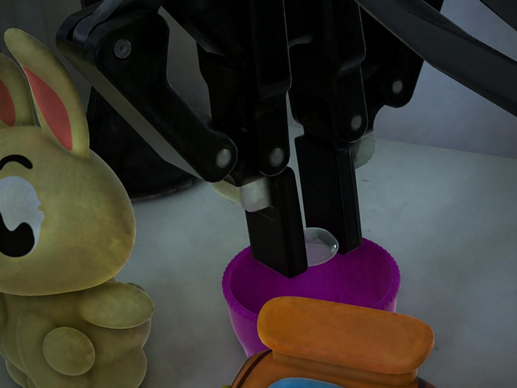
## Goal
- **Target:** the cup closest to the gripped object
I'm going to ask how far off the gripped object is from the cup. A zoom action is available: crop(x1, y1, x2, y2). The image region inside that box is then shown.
crop(110, 88, 410, 388)
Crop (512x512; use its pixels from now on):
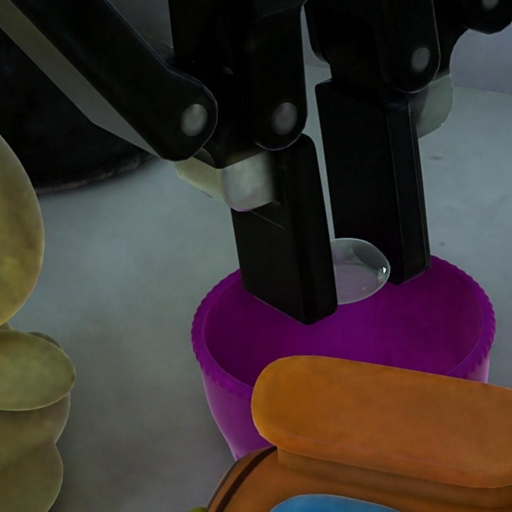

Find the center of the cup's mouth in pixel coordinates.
(342, 318)

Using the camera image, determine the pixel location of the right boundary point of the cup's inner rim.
(482, 311)

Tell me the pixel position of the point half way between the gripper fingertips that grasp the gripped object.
(338, 280)

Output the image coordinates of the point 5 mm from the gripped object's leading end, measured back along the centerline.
(338, 261)

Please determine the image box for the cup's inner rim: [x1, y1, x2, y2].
[203, 245, 482, 401]

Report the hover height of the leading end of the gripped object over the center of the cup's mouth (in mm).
8.2

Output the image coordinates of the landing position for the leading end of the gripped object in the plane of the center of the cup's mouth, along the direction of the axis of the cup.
(343, 319)

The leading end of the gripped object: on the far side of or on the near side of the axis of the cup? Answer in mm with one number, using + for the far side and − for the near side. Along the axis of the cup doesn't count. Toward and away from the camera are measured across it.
-0.3

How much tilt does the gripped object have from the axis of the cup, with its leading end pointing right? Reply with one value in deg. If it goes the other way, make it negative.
3.5

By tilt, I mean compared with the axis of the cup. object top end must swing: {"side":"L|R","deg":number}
{"side":"R","deg":3.5}

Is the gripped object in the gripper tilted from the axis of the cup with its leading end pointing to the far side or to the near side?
Near side

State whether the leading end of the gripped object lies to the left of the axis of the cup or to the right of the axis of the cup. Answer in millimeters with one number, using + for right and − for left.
0.2
